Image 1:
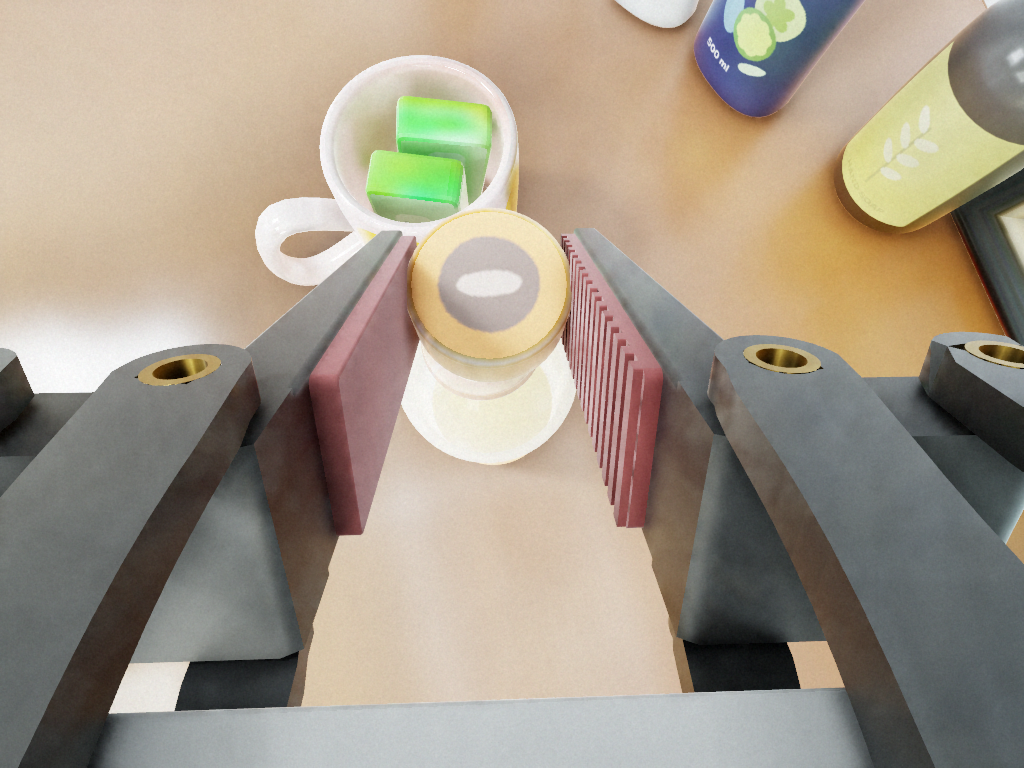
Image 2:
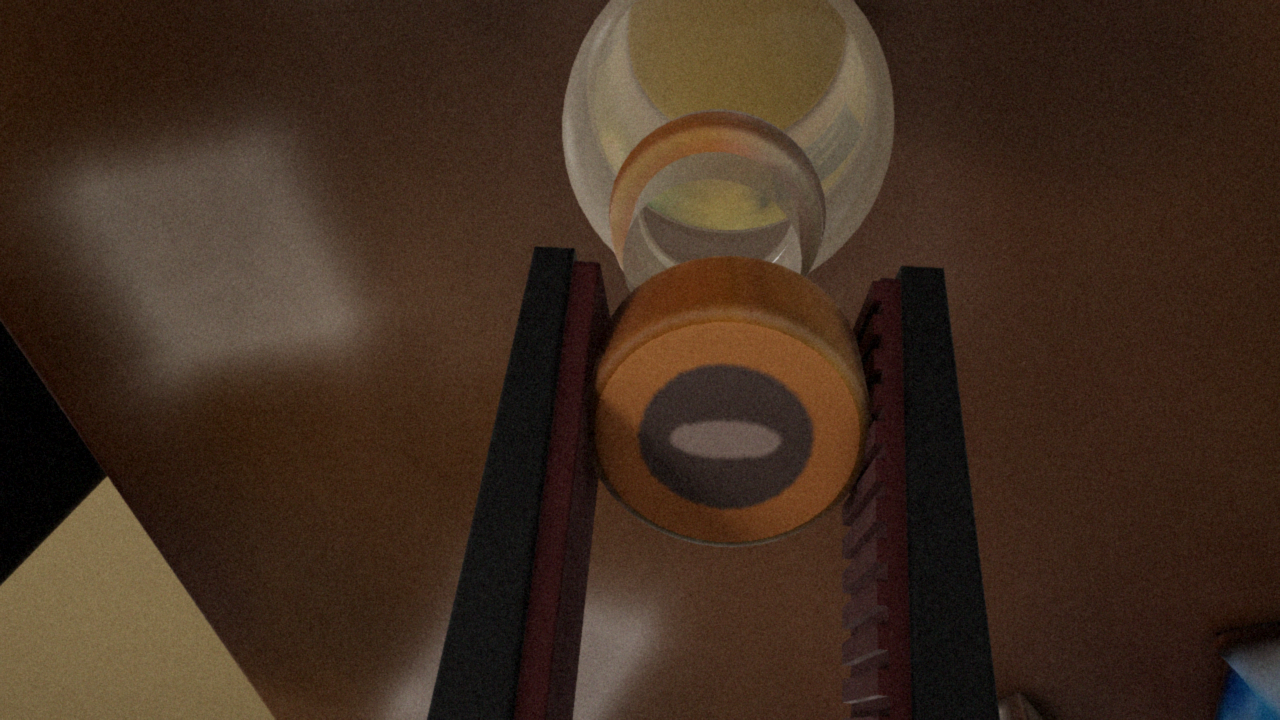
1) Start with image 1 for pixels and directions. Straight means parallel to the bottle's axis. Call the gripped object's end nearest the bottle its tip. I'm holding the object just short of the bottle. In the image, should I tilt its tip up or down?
Up
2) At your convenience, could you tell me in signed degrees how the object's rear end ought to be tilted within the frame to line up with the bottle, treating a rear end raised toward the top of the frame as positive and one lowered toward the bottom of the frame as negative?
-2°
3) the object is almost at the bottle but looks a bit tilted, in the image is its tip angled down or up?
its tip is angled down.
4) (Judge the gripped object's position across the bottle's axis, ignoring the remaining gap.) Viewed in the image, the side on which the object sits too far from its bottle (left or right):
Right
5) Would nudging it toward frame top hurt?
No
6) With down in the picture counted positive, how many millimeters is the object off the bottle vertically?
3.0 mm
